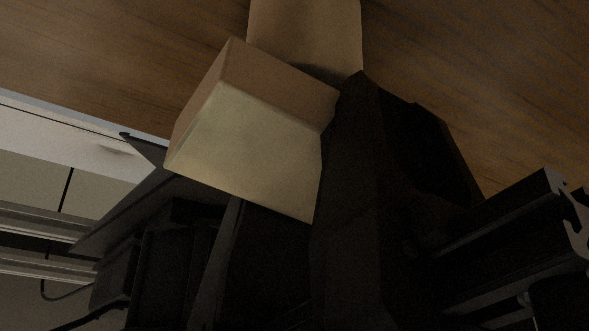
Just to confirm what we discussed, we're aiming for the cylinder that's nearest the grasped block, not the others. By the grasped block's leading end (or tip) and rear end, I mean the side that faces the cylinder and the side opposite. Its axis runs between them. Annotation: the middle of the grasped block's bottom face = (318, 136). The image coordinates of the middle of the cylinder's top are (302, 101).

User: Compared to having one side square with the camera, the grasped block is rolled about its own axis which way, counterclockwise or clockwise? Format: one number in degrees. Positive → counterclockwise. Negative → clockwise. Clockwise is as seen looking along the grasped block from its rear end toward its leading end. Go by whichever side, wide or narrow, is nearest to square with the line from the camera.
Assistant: -32
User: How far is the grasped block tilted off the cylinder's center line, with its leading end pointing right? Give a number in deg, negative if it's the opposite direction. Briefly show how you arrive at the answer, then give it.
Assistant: Leading end at (318, 136)
10 mm back along its center line: (316, 169)
If it were straight, that would be at (317, 174)
The difference has a component of 0.8 px left
At about 4.4 px/mm, that's 0.8 / 4.4 = 0.2 mm
Its rear end leans asin(0.2 / 10) = 1° that way, so its leading end points right
Answer: 1
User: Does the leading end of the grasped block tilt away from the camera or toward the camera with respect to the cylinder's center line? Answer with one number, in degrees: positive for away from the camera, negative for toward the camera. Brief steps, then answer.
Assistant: If it were straight, the grasped block would be seen about 61° from end-on
It's seen about 48° from end-on
Its rear end leans 61 - 48 = 13° toward the camera, so its leading end points away from the camera
Answer: 13
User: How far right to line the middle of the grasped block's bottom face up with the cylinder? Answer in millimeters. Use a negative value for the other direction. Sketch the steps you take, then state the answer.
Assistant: Leading end at (318, 136), cylinder at (302, 101)
Gap along the axis ≈ 7.3 mm
Pushed straight on, it lands at (318, 110)
Its miss has a component of 16.9 px right
Scale that way ≈ 4.11 px/mm
Offset = 16.9 / 4.11 = 4.1 mm
Answer: -4.1
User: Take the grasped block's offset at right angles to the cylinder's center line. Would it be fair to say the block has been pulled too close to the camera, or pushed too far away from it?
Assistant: pushed
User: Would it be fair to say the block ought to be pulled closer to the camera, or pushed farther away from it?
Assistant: pulled
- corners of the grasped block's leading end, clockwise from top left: (230, 32), (458, 152), (377, 207), (175, 120)
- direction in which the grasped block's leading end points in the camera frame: [0.07, -0.76, 0.65]
